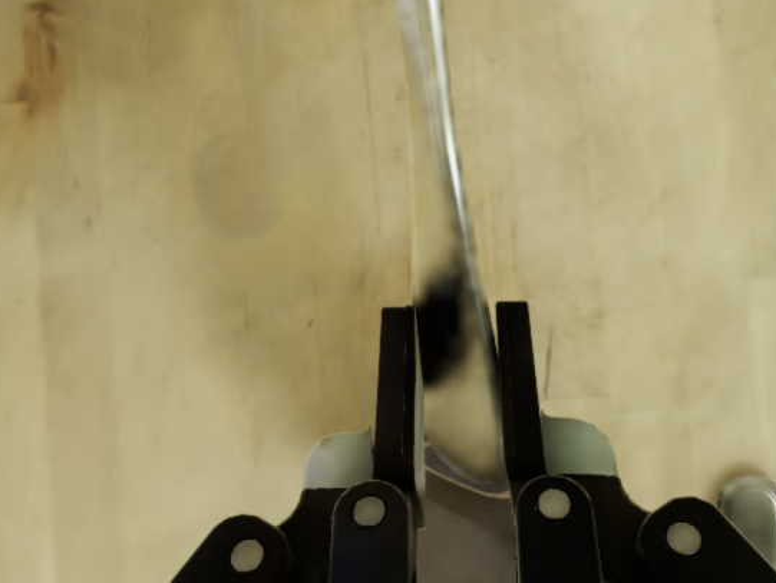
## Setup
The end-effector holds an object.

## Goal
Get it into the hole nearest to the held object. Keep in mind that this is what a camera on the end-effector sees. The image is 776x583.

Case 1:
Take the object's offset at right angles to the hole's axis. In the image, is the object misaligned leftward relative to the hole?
No
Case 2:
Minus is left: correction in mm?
-0.7 mm
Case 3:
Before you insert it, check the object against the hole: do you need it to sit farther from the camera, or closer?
Farther
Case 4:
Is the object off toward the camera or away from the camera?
toward the camera
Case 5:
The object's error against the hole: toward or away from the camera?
Toward
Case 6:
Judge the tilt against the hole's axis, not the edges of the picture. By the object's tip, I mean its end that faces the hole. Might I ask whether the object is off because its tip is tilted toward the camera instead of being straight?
No
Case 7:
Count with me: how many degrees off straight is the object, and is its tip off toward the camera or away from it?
14 degrees, away from the camera.
